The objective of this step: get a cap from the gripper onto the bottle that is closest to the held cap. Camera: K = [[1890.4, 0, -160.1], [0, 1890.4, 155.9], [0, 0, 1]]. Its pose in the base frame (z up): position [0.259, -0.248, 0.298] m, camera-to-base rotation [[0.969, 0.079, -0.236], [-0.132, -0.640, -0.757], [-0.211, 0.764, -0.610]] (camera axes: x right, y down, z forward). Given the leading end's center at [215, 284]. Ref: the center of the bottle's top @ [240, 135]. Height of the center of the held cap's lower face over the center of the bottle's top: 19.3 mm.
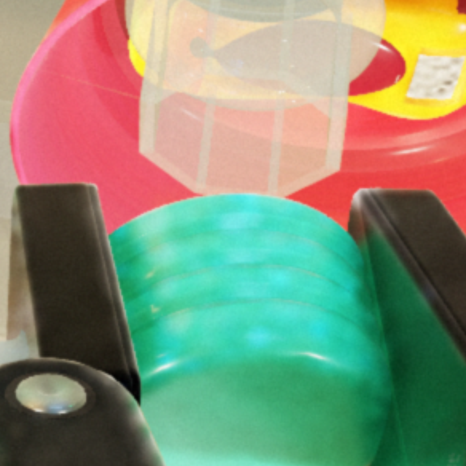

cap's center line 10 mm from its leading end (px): [231, 375]
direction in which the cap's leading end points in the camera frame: [0.00, -0.73, 0.68]
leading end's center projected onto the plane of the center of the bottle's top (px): [233, 121]
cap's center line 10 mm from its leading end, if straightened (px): [204, 378]
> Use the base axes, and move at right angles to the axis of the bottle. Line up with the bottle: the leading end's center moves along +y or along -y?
-y
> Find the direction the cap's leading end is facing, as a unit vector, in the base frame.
[-0.22, -0.05, -0.97]
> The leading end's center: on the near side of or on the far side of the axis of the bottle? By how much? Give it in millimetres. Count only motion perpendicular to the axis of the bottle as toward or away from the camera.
2 mm to the near side
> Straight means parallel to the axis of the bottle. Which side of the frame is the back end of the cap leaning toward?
Right
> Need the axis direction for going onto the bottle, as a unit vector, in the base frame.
[0.00, 0.00, -1.00]
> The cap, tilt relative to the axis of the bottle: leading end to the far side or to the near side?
far side
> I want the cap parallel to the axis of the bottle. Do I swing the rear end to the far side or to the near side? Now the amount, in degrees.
4° to the far side
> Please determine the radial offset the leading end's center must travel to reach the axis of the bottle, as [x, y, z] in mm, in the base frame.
[0.7, -1.9, 0.0]
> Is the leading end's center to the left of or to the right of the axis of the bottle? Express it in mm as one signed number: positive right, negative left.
-1
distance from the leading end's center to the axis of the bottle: 2 mm
